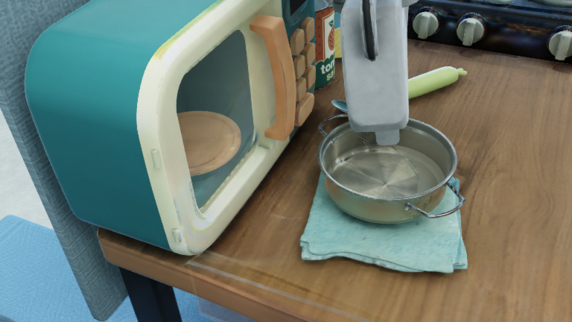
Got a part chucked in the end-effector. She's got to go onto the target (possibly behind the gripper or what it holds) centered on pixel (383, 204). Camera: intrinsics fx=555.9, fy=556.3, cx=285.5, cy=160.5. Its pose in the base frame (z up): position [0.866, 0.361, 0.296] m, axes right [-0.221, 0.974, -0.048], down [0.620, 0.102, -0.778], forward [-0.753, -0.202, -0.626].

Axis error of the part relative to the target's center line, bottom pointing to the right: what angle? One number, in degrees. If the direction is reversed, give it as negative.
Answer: 1.3
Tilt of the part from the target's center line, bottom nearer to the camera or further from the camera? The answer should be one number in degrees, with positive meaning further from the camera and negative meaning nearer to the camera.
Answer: -0.3
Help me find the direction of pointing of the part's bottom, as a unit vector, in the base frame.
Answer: [0.00, 0.02, -1.00]
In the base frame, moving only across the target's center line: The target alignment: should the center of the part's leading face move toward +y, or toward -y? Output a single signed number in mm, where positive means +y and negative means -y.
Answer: 1.0
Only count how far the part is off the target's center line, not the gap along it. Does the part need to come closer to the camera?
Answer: Yes.
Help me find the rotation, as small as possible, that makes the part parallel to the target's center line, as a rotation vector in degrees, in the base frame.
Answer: [-1, 0, 0]
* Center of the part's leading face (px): (384, 185)
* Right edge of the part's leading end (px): (442, 189)
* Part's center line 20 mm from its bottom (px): (385, 164)
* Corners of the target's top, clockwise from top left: (324, 152), (457, 165), (459, 272), (297, 250)
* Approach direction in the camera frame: [0.05, 0.78, 0.63]
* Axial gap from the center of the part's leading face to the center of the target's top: 5.4 mm
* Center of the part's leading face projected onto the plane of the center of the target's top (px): (384, 190)
